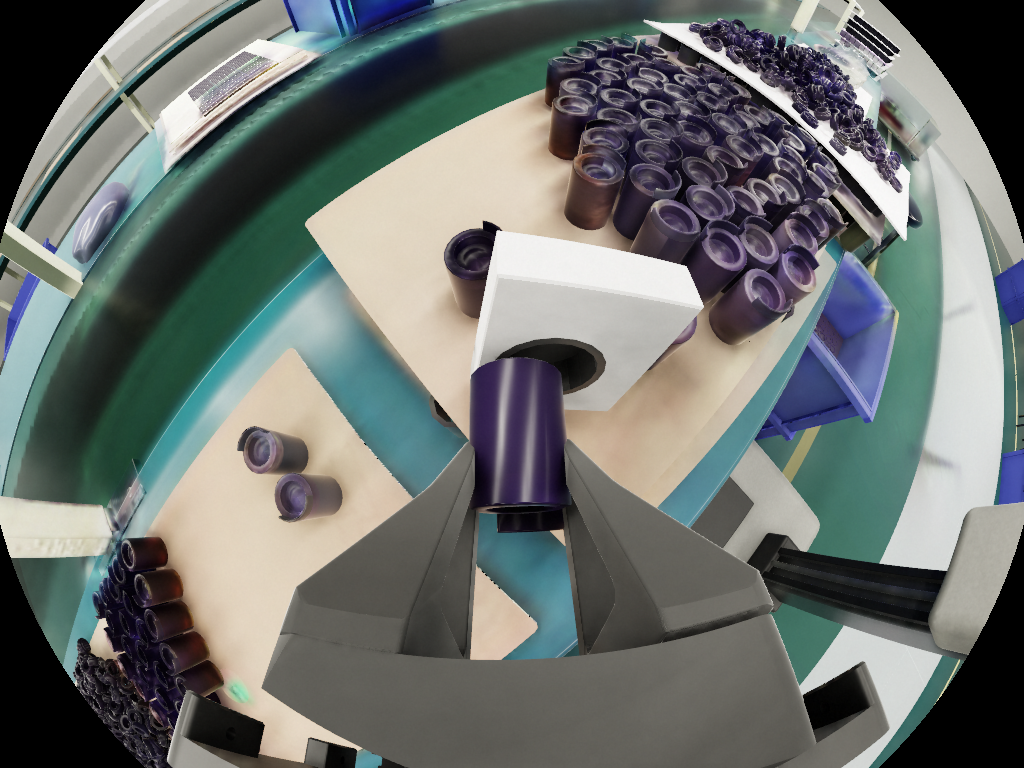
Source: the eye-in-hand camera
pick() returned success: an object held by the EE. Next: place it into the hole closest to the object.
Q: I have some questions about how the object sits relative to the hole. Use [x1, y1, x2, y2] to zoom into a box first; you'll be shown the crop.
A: [300, 320, 640, 660]
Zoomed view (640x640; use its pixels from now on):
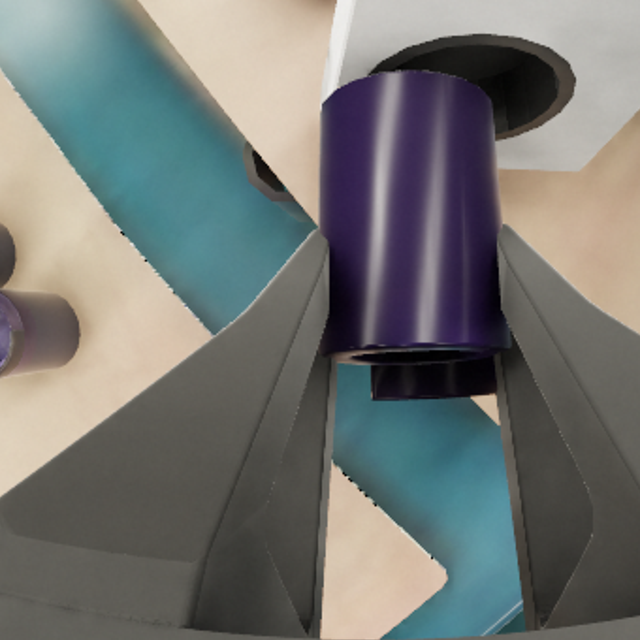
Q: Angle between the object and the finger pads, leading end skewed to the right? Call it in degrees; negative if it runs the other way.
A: 0
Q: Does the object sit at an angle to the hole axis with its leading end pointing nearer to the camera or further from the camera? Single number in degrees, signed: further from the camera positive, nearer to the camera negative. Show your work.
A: Leading end at (406,110)
30 mm back along its center line: (412,277)
If it were straight, that would be at (413,274)
The difference has a component of 2.9 px further from the camera
At about 1.67 px/mm, that's 2.9 / 1.67 = 1.7 mm
Its tail end leans asin(1.7 / 30) = 3° that way, so its leading end points nearer to the camera
So: -3
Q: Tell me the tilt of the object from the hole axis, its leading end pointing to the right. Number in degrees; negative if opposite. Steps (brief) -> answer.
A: Leading end at (406,110)
30 mm back along its center line: (412,277)
If it were straight, that would be at (413,274)
The difference has a component of 1.6 px to the left
At about 6.22 px/mm, that's 1.6 / 6.22 = 0.3 mm
Its tail end leans asin(0.3 / 30) = 1° that way, so its leading end points to the right
So: 1
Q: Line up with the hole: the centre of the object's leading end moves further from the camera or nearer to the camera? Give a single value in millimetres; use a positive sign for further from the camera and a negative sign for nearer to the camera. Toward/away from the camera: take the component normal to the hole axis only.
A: 3.6
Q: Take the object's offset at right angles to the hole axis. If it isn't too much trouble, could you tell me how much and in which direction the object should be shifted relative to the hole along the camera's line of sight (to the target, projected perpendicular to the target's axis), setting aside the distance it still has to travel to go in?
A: 3.6 mm away from the camera
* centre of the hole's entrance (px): (467,97)
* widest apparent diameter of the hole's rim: 186 px
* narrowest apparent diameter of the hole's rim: 93 px
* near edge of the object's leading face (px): (399,68)
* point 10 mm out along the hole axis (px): (472,146)
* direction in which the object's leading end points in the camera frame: [-0.03, -0.91, 0.42]
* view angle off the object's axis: 64°
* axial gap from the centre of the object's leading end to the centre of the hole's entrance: 3.8 mm
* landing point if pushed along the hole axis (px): (405,91)
